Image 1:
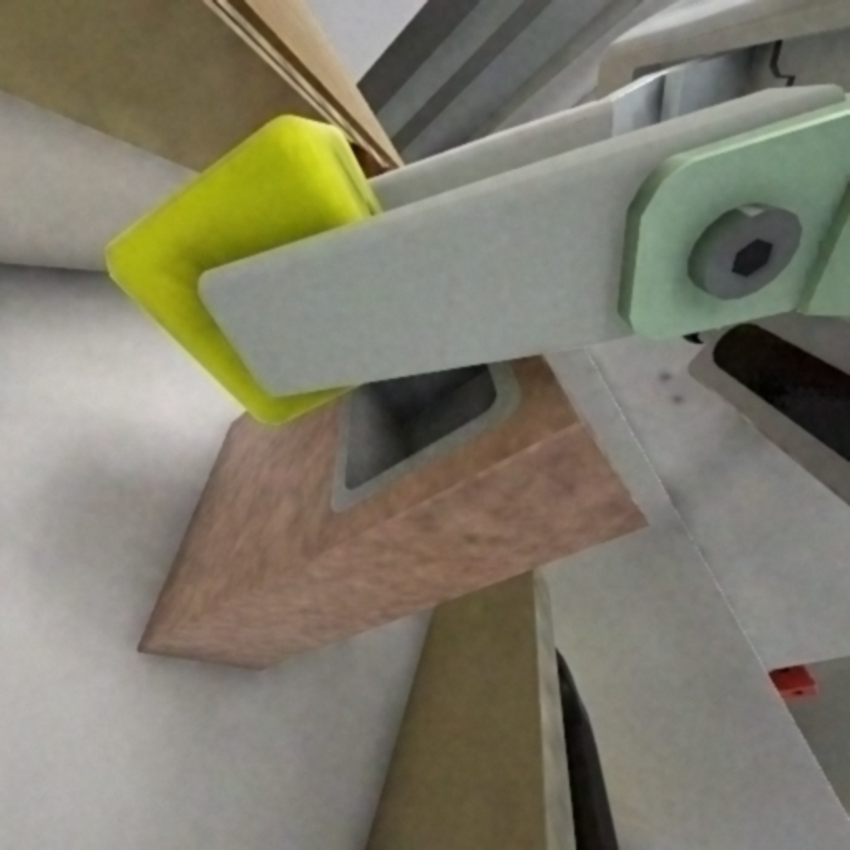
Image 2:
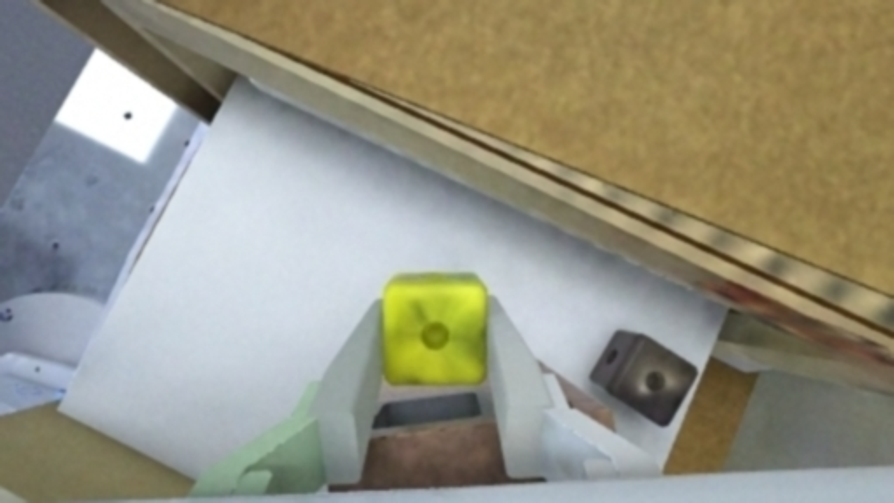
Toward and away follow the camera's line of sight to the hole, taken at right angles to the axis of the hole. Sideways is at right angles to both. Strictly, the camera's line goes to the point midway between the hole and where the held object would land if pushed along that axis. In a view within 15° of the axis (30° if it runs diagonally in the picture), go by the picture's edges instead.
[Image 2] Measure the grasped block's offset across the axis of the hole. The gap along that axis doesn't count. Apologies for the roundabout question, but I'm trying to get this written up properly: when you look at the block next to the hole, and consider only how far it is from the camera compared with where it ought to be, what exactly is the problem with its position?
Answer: It's too far from the camera

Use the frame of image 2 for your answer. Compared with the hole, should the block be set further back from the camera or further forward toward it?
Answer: Further forward

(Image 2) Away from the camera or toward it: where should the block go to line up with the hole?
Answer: Toward it

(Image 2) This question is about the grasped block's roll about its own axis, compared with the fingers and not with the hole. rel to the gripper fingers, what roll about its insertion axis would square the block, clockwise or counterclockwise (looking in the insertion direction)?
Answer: clockwise

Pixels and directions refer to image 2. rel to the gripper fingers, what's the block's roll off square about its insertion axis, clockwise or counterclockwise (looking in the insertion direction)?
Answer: counterclockwise

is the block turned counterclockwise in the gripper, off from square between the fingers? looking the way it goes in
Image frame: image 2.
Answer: yes

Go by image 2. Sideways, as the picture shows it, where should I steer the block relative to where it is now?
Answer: Further left

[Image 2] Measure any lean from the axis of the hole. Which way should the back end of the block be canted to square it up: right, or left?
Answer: It should be canted left.

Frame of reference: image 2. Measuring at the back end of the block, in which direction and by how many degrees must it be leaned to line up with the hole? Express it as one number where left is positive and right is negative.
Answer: +6°

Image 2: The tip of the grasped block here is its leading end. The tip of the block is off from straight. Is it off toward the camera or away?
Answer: away

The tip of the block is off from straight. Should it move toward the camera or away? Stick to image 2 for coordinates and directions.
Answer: toward

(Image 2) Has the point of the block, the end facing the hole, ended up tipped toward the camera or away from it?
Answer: Away from it

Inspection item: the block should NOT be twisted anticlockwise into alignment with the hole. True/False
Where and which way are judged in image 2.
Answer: True
